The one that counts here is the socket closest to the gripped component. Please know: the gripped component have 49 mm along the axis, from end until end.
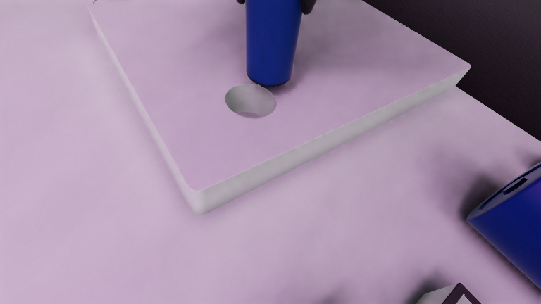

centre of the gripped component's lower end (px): (269, 72)
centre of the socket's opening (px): (251, 99)
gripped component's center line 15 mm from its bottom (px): (272, 30)
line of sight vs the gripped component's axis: 51°
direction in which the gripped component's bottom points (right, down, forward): [-0.07, 0.55, 0.83]
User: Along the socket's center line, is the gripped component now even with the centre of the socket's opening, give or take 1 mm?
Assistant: no
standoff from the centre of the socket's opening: 6.3 mm
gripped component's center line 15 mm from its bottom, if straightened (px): (276, 28)
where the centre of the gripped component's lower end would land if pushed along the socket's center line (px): (266, 87)
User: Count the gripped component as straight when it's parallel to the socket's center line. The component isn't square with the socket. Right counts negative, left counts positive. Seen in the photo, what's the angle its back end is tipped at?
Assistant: 5°
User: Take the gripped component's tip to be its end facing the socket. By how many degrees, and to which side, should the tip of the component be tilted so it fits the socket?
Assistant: 5° to the left
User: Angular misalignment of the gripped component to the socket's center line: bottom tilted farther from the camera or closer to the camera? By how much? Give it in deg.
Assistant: 6° farther
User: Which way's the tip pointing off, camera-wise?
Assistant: Away from the camera.
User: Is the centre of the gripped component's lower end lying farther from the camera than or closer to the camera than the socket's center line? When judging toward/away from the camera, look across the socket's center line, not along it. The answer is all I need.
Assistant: farther
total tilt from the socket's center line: 8°
